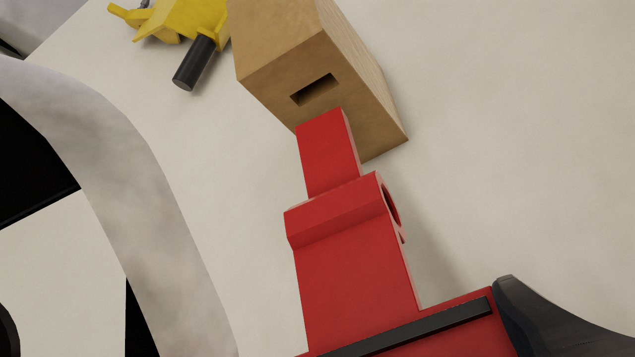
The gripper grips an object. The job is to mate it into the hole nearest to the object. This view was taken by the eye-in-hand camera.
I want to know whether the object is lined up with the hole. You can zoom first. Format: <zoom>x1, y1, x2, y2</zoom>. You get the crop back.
<zoom>140, 30, 450, 340</zoom>
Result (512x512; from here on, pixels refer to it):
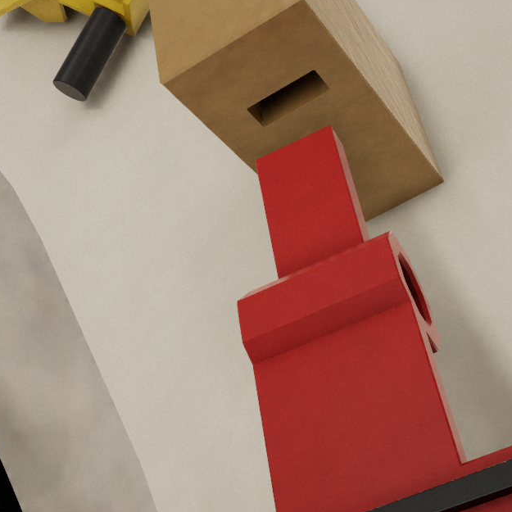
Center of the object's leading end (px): (298, 152)
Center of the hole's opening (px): (288, 99)
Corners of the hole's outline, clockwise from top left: (246, 109), (314, 69), (330, 89), (263, 127)
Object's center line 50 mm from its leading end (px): (344, 339)
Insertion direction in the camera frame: [-0.18, -0.78, 0.60]
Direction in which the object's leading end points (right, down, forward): [-0.16, -0.74, 0.65]
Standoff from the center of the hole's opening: 23 mm
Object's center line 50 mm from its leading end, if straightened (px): (349, 348)
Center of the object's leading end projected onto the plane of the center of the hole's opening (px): (279, 78)
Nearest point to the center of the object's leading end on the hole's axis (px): (307, 171)
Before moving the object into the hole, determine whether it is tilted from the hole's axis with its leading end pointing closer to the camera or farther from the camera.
Farther
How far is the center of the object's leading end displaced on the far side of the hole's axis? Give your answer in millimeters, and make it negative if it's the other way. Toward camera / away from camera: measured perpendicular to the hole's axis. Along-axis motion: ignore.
-7
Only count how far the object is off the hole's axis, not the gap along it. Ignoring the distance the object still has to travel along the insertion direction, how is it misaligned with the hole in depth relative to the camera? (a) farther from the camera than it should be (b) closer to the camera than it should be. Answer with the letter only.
b
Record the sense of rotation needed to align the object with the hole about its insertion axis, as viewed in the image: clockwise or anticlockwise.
anticlockwise
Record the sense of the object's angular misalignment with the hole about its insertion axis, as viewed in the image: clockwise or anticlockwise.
clockwise
